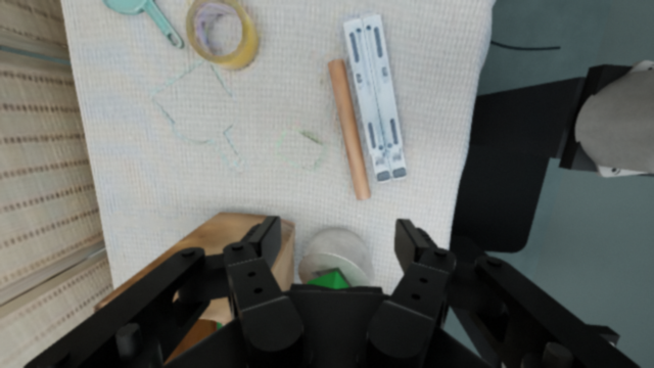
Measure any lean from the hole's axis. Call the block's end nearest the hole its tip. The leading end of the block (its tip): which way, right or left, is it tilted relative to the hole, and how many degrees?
Left, 10°
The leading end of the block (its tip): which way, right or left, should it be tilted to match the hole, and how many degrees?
Right, 10°
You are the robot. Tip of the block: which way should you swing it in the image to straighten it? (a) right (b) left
a
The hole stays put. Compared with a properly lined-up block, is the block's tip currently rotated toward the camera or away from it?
The tip is rotated 5° away from the camera.
